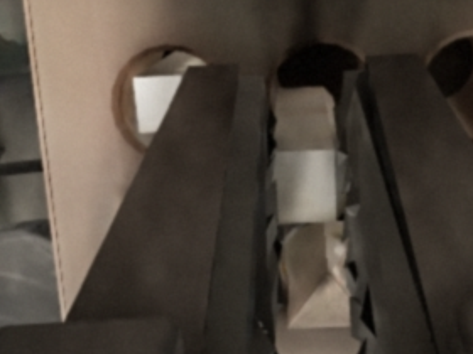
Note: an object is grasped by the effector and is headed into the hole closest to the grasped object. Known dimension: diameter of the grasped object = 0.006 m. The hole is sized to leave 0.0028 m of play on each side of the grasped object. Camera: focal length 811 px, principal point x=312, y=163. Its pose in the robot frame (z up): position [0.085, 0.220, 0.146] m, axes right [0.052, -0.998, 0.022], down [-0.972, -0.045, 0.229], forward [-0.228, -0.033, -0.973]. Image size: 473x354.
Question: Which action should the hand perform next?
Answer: Swing the object's back end 2.9° toward the top of the picture, pivoting on its leading end. Then slide it straight in.
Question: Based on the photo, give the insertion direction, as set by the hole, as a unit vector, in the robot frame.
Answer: [0.00, 0.00, -1.00]
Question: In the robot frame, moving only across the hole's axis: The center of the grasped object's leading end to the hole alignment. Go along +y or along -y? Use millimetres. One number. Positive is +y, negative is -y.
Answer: -1.8
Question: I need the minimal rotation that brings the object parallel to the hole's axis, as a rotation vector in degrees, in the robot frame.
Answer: [0, 3, 0]
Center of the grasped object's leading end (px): x=305, y=113
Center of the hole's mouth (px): x=323, y=97
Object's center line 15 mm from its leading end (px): x=307, y=148
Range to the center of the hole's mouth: 9.0 cm
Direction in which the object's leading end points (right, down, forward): [-0.02, -0.28, 0.96]
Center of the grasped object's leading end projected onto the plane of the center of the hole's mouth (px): x=305, y=113
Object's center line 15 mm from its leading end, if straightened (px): x=308, y=140
